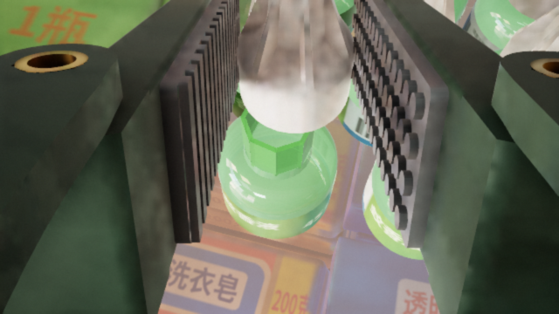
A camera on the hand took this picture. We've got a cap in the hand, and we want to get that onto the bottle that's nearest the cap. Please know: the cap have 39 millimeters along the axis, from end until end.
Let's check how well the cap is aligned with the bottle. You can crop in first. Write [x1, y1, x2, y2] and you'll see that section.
[170, 0, 420, 250]
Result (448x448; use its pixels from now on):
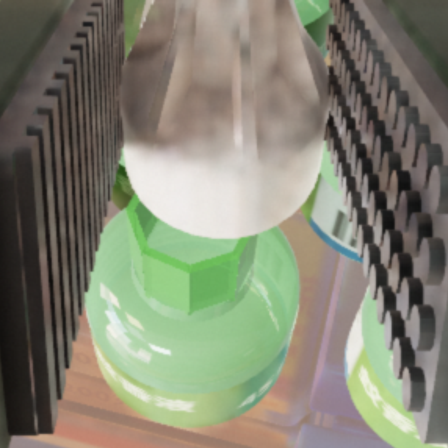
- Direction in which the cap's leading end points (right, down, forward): [0.01, 0.41, 0.91]
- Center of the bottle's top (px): x=193, y=213

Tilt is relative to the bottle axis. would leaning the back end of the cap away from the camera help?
yes

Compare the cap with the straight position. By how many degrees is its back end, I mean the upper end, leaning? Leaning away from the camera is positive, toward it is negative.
-1.6°

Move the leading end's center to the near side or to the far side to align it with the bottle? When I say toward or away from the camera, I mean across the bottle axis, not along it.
Far side

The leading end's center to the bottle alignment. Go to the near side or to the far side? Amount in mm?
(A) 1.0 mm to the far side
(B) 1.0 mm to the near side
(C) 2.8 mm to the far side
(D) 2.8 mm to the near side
C
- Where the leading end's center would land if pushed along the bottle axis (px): x=217, y=229
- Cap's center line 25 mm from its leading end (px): x=227, y=35
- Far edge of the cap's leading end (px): x=225, y=71

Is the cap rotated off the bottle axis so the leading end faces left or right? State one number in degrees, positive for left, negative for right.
-0.9
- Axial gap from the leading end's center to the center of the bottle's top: 22.2 mm
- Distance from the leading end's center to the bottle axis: 4.9 mm
